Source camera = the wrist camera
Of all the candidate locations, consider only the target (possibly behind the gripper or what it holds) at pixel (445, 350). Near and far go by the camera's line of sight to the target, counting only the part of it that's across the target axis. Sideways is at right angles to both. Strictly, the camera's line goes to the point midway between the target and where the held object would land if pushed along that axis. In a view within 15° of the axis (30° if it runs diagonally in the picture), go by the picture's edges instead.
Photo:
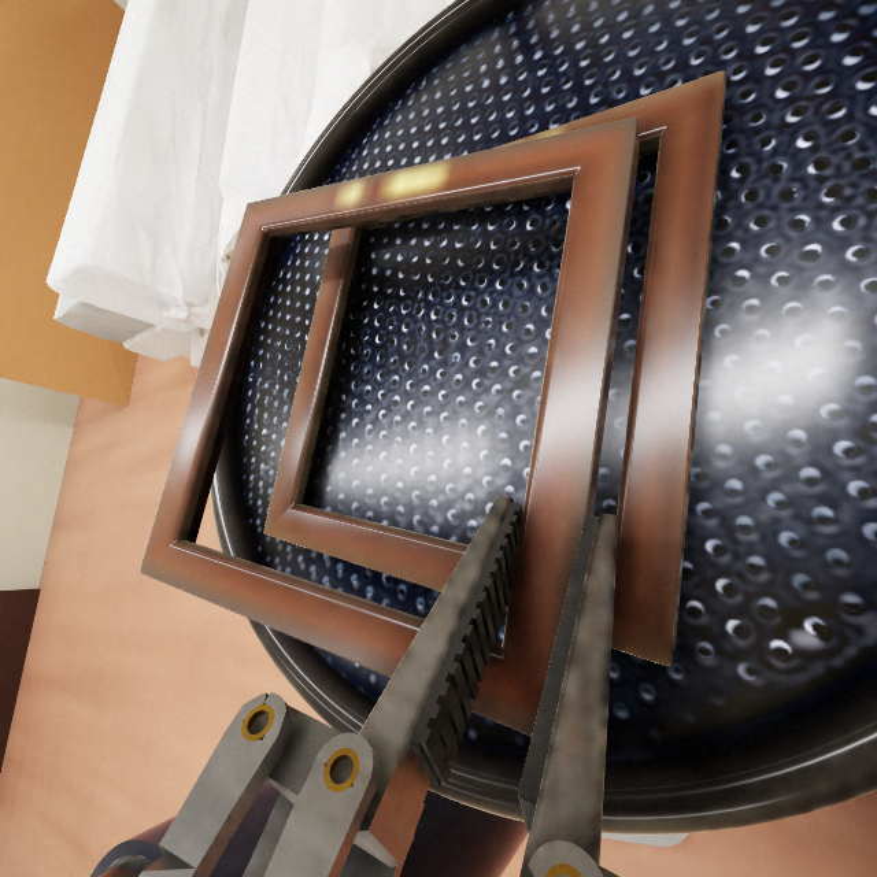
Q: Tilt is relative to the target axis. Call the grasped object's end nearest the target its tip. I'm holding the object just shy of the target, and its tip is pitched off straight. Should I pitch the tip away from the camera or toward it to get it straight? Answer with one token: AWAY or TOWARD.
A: TOWARD

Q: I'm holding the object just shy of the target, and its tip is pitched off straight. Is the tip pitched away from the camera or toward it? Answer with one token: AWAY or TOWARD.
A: AWAY

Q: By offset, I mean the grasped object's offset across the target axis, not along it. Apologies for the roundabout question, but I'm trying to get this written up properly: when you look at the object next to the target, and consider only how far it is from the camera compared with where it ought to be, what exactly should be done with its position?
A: Move it closer to the camera

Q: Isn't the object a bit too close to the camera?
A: No

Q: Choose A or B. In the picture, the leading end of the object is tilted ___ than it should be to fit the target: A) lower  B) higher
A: A

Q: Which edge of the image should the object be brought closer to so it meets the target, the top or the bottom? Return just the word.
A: top
